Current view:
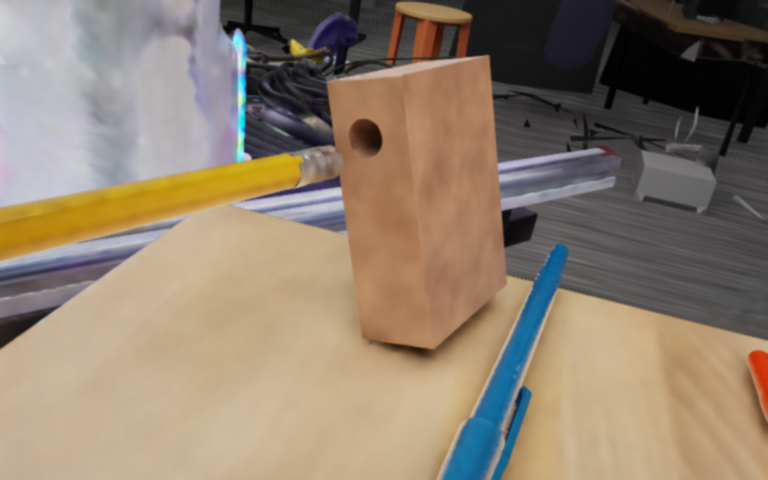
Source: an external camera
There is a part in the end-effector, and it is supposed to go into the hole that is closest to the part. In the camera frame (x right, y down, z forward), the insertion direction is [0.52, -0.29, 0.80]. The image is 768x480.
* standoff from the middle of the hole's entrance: 10.0 mm
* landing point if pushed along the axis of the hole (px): (353, 153)
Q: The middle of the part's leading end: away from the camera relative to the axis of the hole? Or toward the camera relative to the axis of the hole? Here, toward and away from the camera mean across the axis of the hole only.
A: away
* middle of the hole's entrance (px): (365, 138)
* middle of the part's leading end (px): (329, 162)
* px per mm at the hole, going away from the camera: 3.5
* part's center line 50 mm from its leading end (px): (159, 199)
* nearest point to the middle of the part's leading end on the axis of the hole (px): (341, 146)
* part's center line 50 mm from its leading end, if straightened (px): (164, 221)
